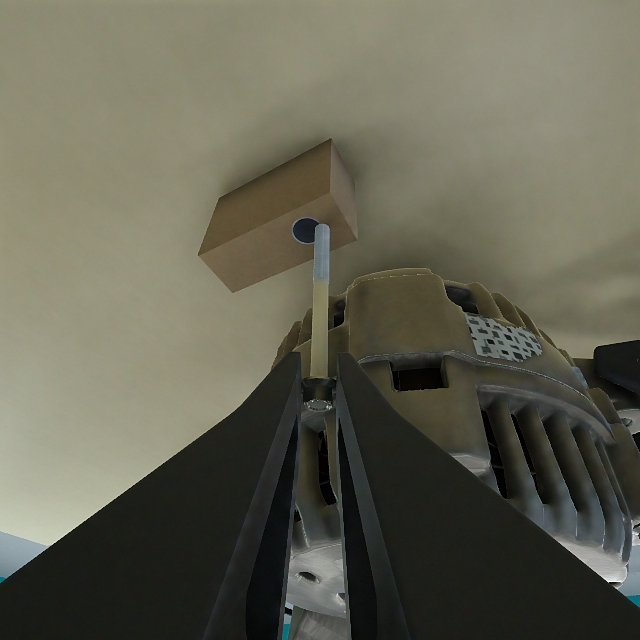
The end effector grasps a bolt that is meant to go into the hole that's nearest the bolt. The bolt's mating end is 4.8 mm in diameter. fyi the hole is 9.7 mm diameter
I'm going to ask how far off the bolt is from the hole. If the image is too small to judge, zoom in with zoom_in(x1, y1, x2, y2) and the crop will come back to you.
zoom_in(270, 190, 380, 300)
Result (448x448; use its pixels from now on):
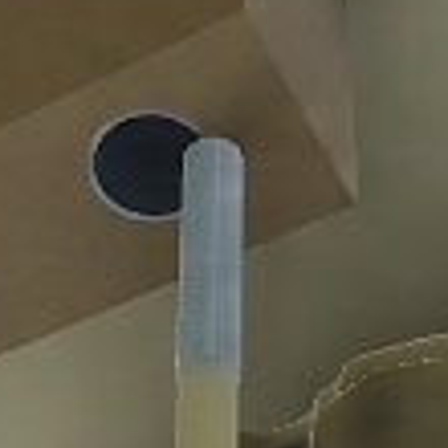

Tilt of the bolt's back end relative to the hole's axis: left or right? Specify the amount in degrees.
1 degree right

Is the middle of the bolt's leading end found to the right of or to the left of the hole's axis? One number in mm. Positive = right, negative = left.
4.8

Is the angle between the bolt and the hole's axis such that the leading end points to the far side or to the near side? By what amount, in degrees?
7 degrees to the near side

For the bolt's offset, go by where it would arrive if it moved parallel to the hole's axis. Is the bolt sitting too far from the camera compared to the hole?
No

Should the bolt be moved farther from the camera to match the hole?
Yes

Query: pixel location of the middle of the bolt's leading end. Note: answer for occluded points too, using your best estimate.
(213, 154)

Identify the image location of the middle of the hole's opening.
(152, 166)

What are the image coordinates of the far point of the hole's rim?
(150, 215)

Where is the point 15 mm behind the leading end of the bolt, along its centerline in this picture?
(210, 286)

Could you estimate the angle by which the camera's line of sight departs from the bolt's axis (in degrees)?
41

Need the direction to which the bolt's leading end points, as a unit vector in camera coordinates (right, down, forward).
[0.02, -0.79, 0.61]

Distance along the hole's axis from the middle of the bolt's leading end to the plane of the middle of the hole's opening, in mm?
1.4 mm

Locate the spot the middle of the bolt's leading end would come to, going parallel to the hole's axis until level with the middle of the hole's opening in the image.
(213, 145)
